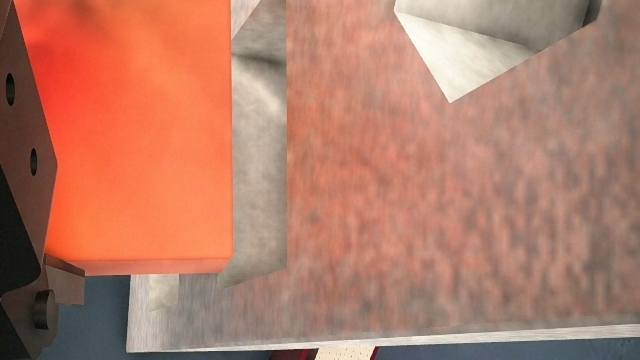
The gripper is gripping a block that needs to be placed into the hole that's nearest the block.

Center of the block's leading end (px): (228, 124)
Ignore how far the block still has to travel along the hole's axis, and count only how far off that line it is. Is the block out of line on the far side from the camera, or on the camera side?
On the camera side, 3.9 mm.
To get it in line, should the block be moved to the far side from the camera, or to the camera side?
To the far side from the camera, 3.9 mm.
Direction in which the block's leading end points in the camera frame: [0.98, 0.01, 0.22]
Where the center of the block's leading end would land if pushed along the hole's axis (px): (256, 128)
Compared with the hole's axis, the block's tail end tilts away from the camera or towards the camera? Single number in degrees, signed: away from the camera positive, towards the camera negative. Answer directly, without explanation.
13
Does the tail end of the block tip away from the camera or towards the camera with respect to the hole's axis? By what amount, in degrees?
Away, 13 deg
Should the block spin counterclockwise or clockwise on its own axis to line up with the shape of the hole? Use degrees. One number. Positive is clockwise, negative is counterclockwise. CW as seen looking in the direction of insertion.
-3
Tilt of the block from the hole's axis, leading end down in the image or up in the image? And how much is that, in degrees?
Up, 7 deg
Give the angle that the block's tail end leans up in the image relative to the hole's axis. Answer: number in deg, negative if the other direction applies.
-7
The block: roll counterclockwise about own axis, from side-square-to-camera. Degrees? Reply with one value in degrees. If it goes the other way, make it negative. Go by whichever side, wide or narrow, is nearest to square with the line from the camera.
17
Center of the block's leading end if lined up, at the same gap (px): (221, 134)
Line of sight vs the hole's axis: 71 deg
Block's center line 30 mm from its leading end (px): (72, 119)
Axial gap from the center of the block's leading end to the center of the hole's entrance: 6.2 mm
